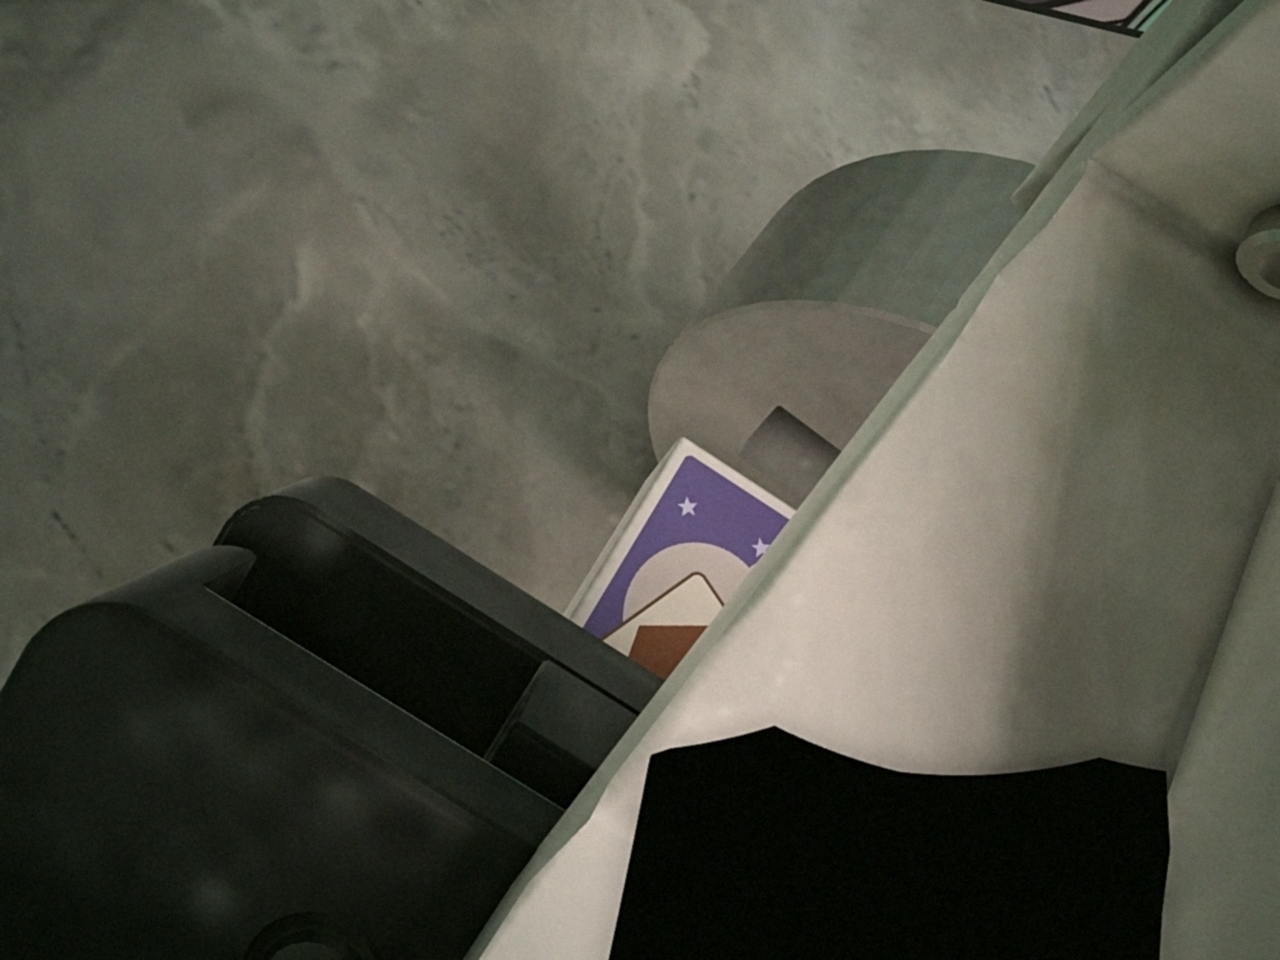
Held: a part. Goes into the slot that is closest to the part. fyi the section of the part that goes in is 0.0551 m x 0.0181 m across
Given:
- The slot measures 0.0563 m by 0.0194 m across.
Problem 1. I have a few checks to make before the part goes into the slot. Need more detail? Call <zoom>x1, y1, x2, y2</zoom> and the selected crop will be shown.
<zoom>400, 100, 1130, 830</zoom>
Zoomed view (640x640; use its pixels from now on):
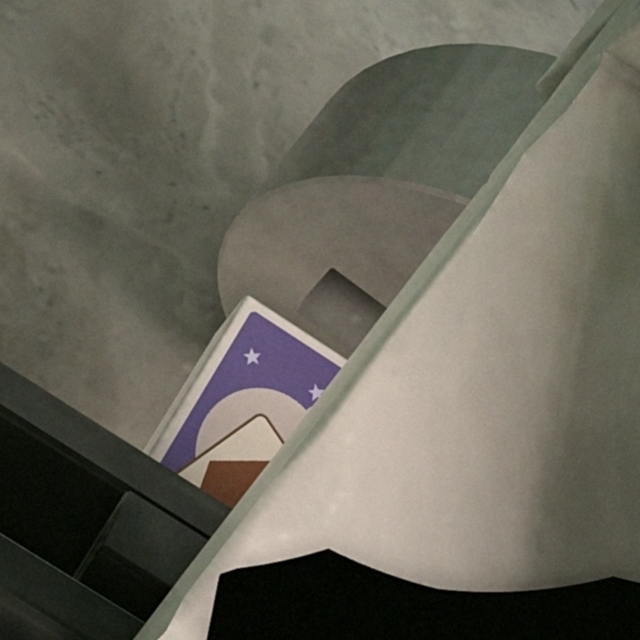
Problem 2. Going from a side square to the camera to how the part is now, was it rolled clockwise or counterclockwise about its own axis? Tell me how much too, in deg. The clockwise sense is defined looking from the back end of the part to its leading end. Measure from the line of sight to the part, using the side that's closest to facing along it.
clockwise, 13°
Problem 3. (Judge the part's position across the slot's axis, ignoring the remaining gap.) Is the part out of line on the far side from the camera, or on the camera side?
On the camera side, 10.9 mm.
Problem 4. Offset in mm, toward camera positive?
10.9 mm
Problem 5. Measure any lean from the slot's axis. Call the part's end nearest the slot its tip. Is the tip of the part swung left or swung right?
It's swung left.
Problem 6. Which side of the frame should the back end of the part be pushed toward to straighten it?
Left
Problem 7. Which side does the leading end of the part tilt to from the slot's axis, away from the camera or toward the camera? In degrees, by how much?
toward, 2°
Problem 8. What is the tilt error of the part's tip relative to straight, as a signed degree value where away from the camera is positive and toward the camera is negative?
-2°
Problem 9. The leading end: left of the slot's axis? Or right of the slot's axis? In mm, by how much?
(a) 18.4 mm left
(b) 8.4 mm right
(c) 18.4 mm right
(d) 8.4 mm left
d
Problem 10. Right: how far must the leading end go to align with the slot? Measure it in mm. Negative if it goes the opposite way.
8.4
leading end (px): (363, 397)
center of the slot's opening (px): (429, 377)
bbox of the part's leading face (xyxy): [216, 290, 521, 493]
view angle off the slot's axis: 56°
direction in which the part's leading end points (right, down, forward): [0.47, -0.75, 0.46]
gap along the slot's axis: 17.9 mm
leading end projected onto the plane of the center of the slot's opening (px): (406, 326)
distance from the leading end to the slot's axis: 13.7 mm
